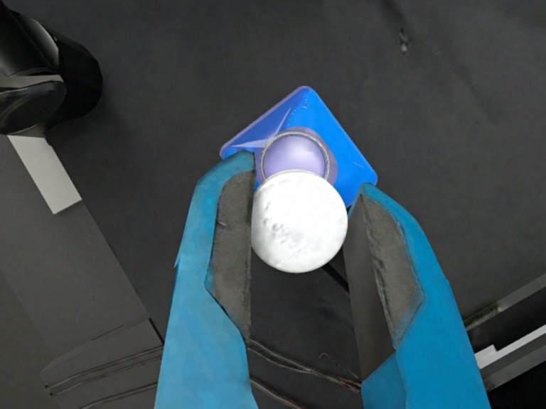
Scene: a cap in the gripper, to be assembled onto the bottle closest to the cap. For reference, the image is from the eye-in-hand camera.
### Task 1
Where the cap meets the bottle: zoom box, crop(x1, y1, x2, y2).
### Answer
crop(190, 80, 440, 330)
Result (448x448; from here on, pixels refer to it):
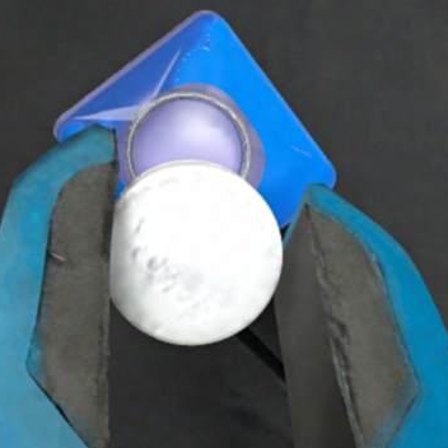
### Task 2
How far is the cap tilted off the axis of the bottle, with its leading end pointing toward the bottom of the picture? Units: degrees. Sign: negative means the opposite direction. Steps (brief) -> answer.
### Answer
Leading end at x=187, y=243
20 mm back along its center line: x=190, y=255
If it were straight, that would be at x=189, y=258
The difference has a component of 3.7 px toward the top of the picture
At about 4.55 px/mm, that's 3.7 / 4.55 = 0.8 mm
Its tail end leans asin(0.8 / 20) = 2° that way, so its leading end points toward the bottom of the picture
Final answer: 2
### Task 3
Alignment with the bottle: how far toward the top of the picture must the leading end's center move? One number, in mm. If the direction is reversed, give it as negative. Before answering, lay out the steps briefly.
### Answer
Leading end at x=187, y=243, bottle at x=188, y=153
Gap along the axis ≈ 20.3 mm
Pushed straight on, it lands at x=186, y=230
Its miss has a component of 77.0 px toward the bottom of the picture
Scale that way ≈ 3.7 px/mm
Offset = 77.0 / 3.7 = 20.8 mm
Final answer: 20.8
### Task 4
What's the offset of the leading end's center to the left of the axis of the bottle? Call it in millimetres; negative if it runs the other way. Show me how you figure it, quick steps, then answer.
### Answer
Leading end at x=187, y=243, bottle at x=188, y=153
Gap along the axis ≈ 20.3 mm
Pushed straight on, it lands at x=186, y=230
Its miss has a component of 1.1 px to the left
Scale that way ≈ 3.72 px/mm
Offset = 1.1 / 3.72 = 0.3 mm
Final answer: 0.3
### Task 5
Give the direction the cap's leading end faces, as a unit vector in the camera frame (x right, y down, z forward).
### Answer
[0.03, -0.10, 0.99]
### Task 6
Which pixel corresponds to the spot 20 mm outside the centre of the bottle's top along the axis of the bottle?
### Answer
x=189, y=157
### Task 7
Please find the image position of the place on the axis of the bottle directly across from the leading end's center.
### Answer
x=189, y=157
